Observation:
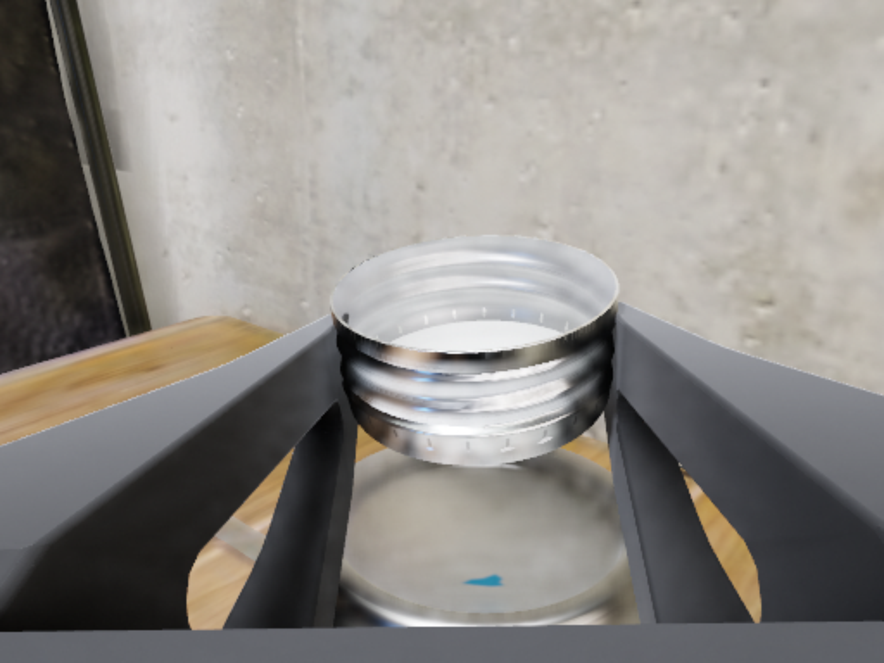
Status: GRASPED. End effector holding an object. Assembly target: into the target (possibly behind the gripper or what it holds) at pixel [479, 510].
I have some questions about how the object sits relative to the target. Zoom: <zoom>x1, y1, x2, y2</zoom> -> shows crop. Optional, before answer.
<zoom>250, 150, 730, 630</zoom>
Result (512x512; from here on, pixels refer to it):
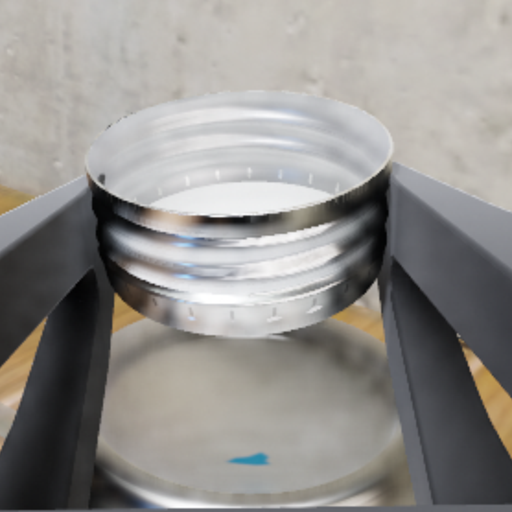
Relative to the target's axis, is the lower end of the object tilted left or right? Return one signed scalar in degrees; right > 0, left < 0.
3.3
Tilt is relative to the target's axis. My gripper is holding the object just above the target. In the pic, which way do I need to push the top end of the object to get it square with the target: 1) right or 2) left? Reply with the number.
1
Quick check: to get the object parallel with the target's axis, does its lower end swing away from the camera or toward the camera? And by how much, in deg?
7.0° toward
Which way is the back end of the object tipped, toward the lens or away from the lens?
Toward the lens
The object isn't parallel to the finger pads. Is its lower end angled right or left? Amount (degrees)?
0.0°
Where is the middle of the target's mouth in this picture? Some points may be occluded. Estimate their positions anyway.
(244, 384)
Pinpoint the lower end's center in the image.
(243, 257)
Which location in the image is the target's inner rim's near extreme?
(243, 490)
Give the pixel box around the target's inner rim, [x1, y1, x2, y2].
[88, 310, 401, 488]
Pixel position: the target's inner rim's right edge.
(401, 388)
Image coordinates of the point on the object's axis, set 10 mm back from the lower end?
(239, 191)
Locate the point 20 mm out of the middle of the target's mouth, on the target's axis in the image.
(245, 257)
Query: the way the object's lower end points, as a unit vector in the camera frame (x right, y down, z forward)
[0.07, 0.89, 0.45]
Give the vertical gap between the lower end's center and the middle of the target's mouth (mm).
19.8
